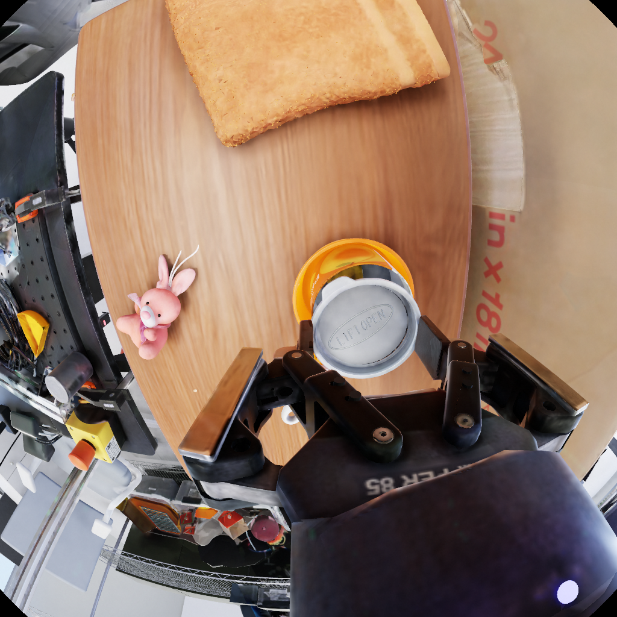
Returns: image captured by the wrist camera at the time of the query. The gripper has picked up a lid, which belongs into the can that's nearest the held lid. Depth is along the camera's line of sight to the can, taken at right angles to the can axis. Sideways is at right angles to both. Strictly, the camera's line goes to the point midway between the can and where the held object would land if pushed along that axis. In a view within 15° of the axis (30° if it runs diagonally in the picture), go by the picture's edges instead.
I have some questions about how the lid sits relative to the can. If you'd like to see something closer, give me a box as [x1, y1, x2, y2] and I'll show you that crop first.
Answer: [250, 210, 460, 420]
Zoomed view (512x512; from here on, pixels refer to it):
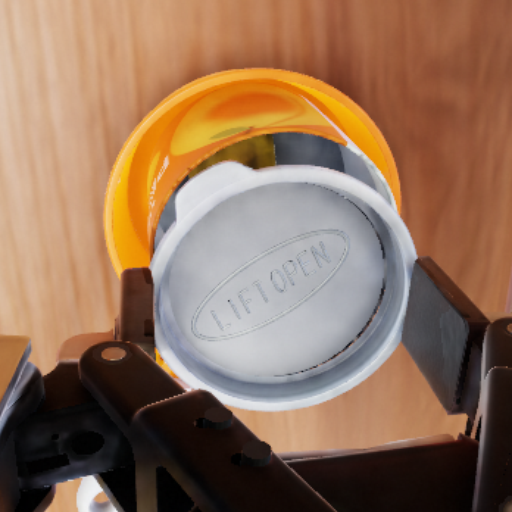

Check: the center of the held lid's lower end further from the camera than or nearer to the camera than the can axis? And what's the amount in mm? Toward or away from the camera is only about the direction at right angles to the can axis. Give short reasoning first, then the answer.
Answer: Leading end at (279, 283), can at (278, 251)
Gap along the axis ≈ 5.0 mm
Pushed straight in, it lands at (275, 274)
Its miss has a component of 20.2 px further from the camera
Scale that way ≈ 3.53 px/mm
Offset = 20.2 / 3.53 = 5.7 mm
Answer: Further, 5.7 mm

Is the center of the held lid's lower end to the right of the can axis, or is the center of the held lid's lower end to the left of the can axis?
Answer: Left

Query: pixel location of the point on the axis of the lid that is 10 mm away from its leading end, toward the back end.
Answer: (286, 303)

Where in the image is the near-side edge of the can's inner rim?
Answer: (232, 140)

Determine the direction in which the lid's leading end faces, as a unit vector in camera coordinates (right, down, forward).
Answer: [-0.01, -0.42, 0.91]

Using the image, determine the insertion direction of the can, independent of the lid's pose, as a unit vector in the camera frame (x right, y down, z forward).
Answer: [-0.01, -0.40, 0.91]

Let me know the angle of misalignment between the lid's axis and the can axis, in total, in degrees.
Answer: 1°
